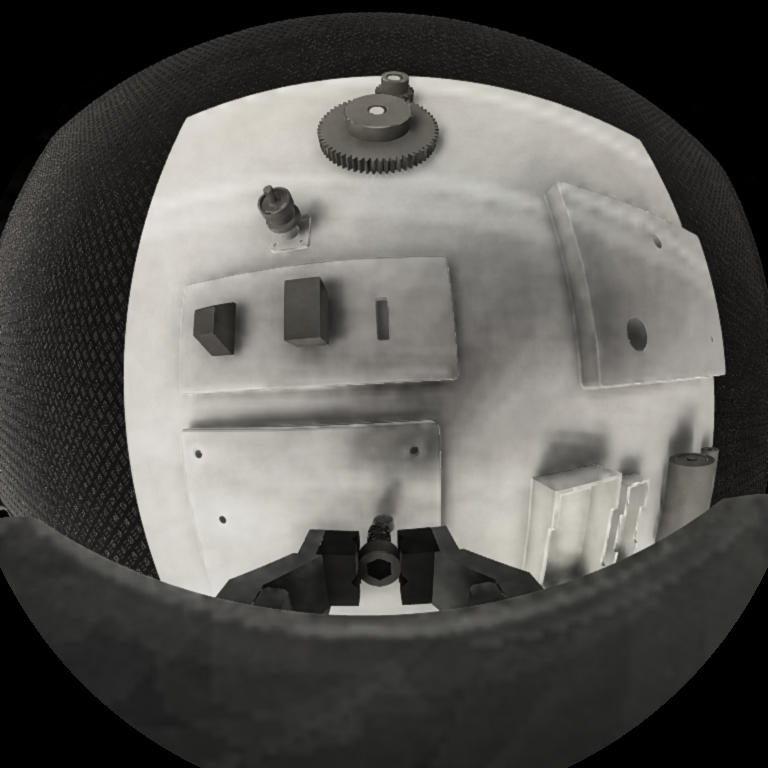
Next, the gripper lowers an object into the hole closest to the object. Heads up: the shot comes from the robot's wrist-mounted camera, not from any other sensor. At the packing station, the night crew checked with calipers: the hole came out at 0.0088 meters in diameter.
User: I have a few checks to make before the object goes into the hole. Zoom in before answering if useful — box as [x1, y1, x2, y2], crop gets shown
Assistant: [330, 500, 430, 600]
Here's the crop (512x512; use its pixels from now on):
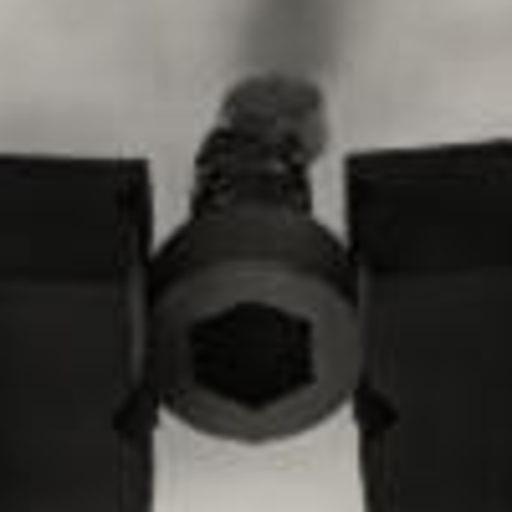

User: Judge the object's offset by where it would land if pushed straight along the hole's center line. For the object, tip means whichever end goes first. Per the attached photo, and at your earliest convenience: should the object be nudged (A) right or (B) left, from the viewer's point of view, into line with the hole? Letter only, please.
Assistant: A

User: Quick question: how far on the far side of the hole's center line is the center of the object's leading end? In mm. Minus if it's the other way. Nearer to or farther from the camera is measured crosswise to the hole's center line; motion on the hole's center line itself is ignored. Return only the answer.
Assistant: -0.1

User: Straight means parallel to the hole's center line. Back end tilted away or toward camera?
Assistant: toward

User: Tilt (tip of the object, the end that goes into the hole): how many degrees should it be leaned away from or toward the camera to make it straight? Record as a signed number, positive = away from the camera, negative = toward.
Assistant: -4.0°

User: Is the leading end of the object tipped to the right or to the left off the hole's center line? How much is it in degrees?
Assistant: 0.5° left

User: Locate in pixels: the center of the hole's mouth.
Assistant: [273, 126]

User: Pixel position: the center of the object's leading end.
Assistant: [251, 162]

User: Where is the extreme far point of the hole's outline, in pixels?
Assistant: [273, 177]

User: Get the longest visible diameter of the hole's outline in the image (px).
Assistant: 117

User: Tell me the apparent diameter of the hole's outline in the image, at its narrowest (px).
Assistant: 101

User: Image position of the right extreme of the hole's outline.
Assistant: [332, 126]

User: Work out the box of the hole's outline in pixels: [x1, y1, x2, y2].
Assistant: [215, 75, 331, 176]

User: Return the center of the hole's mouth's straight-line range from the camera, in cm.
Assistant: 11.9 cm

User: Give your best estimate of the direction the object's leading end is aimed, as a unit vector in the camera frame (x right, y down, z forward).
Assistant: [-0.02, 0.10, 1.00]

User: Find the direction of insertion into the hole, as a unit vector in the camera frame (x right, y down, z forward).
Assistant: [-0.01, 0.03, 1.00]

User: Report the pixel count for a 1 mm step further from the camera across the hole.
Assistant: 11.4

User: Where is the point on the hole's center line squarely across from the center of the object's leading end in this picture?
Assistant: [274, 164]

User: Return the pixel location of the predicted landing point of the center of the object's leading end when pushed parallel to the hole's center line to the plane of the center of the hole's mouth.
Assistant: [251, 125]

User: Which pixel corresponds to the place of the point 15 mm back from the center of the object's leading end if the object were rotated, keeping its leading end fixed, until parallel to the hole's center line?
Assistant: [250, 266]

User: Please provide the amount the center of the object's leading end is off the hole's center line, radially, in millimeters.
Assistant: 1.7
